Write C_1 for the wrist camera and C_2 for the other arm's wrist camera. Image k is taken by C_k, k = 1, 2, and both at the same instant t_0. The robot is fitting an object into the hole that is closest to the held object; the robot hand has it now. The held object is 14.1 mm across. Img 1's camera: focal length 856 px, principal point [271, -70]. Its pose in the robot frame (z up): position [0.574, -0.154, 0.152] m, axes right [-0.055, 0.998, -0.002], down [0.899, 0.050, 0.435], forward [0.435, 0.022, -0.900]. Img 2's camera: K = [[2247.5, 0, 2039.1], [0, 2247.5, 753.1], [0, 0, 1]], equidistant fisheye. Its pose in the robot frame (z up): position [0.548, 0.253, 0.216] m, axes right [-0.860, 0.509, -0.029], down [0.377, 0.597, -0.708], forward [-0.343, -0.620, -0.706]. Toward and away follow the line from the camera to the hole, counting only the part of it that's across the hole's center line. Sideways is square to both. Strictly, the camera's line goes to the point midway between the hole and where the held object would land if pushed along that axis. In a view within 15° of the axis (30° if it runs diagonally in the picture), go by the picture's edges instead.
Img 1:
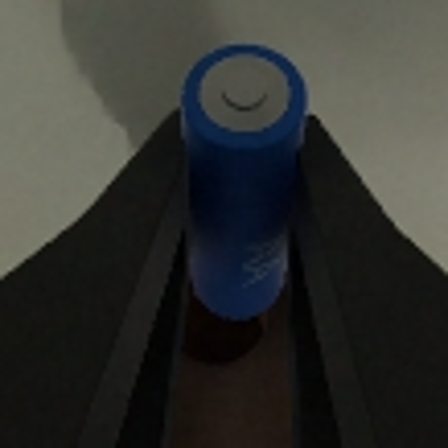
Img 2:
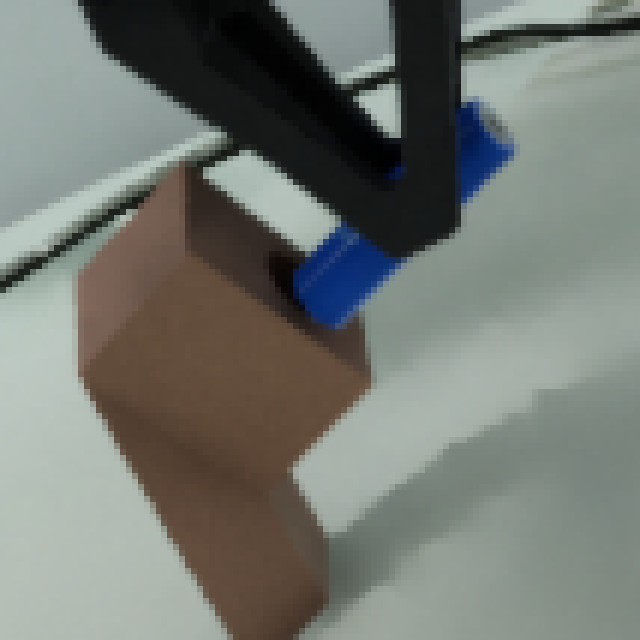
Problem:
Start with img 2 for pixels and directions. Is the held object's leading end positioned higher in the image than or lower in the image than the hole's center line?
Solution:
Lower
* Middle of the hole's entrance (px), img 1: [217, 310]
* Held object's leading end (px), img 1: [238, 273]
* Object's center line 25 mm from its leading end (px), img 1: [240, 195]
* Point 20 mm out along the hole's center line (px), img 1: [217, 252]
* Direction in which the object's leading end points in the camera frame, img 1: [-0.04, 0.70, 0.72]
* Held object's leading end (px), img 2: [314, 302]
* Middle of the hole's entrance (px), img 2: [293, 283]
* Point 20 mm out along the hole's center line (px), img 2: [363, 212]
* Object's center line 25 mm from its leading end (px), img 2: [403, 212]
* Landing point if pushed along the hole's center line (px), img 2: [309, 307]
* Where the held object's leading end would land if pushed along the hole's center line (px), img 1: [237, 278]
